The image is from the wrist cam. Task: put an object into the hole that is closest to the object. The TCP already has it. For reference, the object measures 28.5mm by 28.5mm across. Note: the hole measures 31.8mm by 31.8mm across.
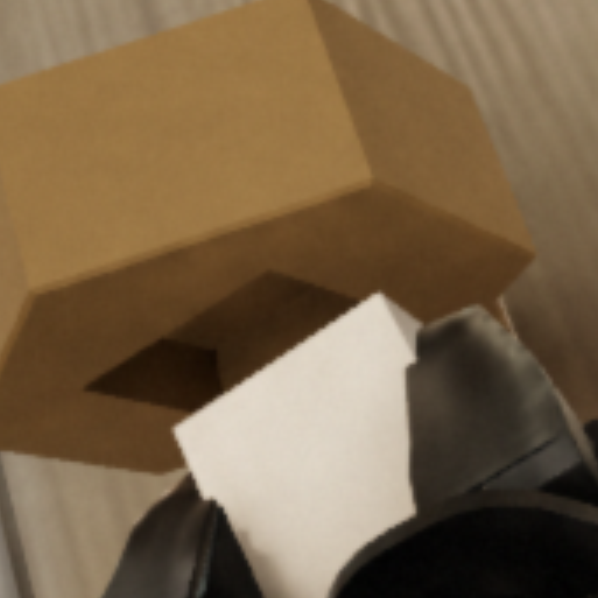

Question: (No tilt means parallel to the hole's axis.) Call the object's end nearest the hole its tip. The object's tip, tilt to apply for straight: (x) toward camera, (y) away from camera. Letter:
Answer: x
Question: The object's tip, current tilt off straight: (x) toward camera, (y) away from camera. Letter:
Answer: y
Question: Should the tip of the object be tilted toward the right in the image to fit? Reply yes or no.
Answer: yes
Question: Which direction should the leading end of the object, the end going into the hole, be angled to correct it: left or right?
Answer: right
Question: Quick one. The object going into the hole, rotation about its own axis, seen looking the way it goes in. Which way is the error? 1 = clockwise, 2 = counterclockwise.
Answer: 1
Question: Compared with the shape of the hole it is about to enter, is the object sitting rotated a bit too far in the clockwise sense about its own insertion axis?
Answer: Yes
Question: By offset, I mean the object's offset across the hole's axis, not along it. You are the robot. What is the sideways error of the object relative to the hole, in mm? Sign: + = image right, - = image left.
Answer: +7.6 mm
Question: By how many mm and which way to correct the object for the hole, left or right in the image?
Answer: 7.6 mm left
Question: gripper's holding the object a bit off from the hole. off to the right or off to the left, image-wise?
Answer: to the right
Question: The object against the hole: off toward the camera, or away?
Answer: toward the camera
